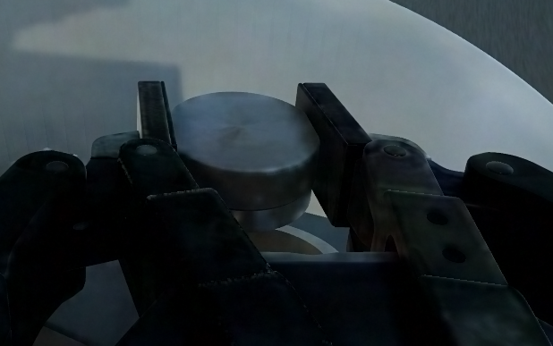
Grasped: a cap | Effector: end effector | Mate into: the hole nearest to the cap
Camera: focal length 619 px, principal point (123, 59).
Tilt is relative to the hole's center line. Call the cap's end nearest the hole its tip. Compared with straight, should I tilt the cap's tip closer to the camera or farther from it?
Closer to the camera.

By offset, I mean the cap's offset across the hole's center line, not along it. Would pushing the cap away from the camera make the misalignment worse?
No

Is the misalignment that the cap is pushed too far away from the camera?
No
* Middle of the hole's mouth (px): (253, 257)
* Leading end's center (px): (236, 184)
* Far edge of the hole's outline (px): (254, 225)
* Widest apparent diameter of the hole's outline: 153 px
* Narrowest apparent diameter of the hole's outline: 73 px
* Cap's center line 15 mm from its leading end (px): (239, 136)
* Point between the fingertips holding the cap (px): (227, 113)
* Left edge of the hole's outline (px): (179, 248)
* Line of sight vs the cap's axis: 54°
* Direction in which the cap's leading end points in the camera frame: [0.02, 0.91, 0.42]
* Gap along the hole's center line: 22.0 mm
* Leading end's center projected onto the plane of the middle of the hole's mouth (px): (231, 261)
